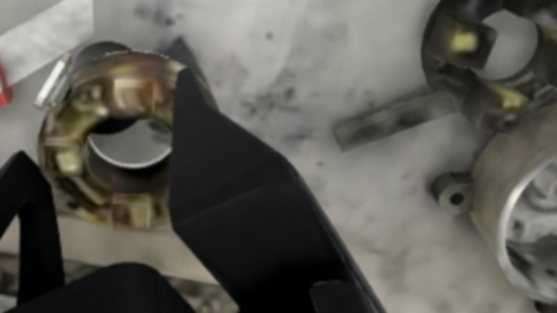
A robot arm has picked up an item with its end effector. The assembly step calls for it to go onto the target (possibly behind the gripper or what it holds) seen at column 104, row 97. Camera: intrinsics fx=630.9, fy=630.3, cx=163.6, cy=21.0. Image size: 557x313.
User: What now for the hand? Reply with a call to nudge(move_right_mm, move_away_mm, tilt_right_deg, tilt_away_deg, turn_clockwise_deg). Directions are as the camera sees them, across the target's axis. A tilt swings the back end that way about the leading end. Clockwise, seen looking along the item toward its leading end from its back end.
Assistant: nudge(-9.7, -6.1, -1, -6, 0)
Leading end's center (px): (133, 126)
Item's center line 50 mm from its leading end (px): (128, 242)
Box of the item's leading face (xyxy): [48, 50, 217, 195]
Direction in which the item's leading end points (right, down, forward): [-0.02, -0.39, 0.92]
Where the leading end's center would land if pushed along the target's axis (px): (133, 117)
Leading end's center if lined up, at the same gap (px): (103, 105)
